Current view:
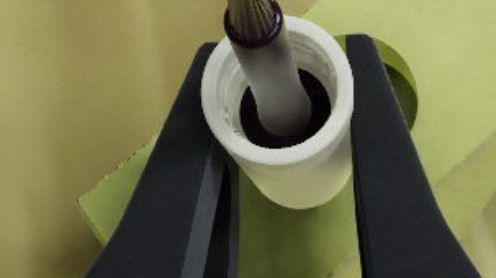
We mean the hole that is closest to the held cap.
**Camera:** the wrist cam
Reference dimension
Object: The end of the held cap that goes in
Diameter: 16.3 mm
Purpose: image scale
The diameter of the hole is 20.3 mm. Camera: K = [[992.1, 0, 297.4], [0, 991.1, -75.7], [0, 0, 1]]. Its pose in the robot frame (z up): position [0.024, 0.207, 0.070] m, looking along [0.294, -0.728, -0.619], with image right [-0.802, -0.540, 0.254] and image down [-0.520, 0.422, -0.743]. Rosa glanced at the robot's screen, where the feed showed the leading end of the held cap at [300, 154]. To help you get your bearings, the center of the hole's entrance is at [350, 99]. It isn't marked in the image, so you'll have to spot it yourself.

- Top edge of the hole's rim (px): [349, 34]
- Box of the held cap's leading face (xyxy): [248, 101, 354, 209]
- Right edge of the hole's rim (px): [418, 98]
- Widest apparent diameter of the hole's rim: 134 px
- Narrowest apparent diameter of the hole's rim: 132 px
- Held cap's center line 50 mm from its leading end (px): [268, 65]
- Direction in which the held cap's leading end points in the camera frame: [0.07, 0.39, 0.92]

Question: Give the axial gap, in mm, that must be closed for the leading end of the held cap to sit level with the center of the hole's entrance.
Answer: Can't tell exactly when looking along the axis: about 0 to 16 mm. A look from the side would help.
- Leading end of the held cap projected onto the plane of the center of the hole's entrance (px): [303, 156]

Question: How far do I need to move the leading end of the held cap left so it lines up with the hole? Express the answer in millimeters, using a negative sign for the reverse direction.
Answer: -7

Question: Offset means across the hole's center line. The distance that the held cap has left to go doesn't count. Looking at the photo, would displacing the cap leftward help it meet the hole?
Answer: No

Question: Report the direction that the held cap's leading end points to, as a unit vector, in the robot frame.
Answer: [0.01, -0.54, -0.84]

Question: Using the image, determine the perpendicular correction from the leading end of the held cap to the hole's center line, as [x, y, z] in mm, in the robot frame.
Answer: [-1.0, -8.6, 6.9]

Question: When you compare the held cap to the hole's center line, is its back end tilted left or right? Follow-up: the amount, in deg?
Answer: Right, 4°

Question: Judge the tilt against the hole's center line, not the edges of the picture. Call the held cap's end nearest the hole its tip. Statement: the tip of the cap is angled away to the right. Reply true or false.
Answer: false

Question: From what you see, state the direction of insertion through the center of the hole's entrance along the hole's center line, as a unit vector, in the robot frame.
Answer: [0.00, -0.62, -0.78]

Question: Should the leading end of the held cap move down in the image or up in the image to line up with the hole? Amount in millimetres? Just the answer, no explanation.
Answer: Up, 8 mm

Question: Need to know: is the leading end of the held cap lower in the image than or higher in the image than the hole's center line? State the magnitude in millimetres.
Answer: Lower, 8 mm

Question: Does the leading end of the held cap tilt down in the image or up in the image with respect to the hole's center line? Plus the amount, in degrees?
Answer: Down, 4°

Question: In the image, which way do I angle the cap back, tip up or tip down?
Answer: Tip up

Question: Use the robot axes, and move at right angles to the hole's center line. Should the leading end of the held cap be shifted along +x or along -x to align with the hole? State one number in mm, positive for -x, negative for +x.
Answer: 1
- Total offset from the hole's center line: 11 mm
